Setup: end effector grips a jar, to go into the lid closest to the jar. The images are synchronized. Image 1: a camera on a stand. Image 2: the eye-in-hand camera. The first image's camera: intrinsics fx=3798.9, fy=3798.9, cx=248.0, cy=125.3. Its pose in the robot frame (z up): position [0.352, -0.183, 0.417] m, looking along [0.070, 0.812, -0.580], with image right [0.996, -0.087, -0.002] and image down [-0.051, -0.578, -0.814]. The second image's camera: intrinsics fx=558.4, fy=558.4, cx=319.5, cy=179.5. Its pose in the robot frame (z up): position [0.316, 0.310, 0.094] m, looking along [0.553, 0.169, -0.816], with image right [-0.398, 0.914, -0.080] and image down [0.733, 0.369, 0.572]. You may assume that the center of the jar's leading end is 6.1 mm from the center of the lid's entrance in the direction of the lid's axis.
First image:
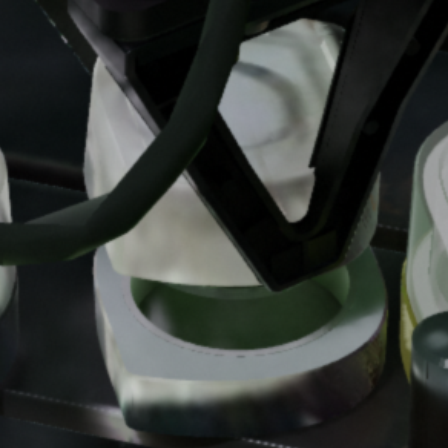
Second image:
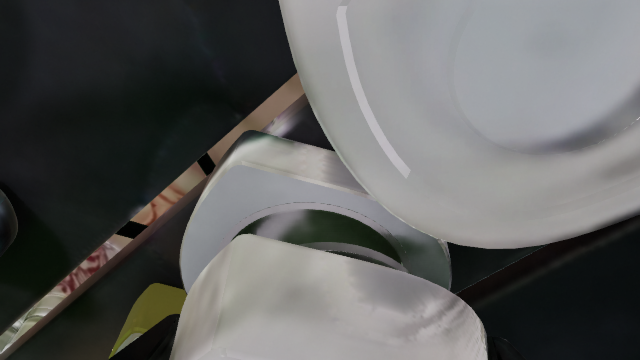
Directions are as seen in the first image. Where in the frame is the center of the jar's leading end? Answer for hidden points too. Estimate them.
(225, 239)
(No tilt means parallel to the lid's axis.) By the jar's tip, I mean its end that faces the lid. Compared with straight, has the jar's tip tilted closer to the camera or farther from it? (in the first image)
Closer to the camera.
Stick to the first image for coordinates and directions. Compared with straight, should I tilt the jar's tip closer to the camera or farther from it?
Farther from the camera.
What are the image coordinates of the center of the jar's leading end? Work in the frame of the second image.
(332, 305)
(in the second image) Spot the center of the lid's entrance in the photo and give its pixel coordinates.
(312, 282)
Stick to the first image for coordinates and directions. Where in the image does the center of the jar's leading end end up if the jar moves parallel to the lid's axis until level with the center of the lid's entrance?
(226, 267)
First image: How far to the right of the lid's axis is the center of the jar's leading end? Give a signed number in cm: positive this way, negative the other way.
-0.2
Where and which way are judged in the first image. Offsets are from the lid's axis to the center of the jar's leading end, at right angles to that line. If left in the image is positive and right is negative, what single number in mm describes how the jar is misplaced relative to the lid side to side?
+2 mm
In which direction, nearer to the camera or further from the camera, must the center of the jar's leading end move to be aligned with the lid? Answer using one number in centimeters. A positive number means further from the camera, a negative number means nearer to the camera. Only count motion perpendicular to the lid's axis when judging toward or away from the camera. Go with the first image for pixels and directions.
-0.4
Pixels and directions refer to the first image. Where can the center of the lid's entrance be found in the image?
(239, 280)
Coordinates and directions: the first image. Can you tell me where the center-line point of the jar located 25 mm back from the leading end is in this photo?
(235, 118)
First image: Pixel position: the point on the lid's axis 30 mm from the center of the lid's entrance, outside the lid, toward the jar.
(239, 139)
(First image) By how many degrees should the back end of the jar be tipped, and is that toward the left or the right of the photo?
4°, toward the left.
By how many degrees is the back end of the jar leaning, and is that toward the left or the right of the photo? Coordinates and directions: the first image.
4°, toward the right.
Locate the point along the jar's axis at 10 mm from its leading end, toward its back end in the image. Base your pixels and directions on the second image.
(329, 350)
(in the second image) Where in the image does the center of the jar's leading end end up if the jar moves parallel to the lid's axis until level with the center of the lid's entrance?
(334, 283)
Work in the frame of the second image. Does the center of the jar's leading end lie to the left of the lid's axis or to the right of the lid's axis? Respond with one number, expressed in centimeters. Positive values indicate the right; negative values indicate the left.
+0.4
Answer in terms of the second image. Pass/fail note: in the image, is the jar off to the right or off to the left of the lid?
Off to the right
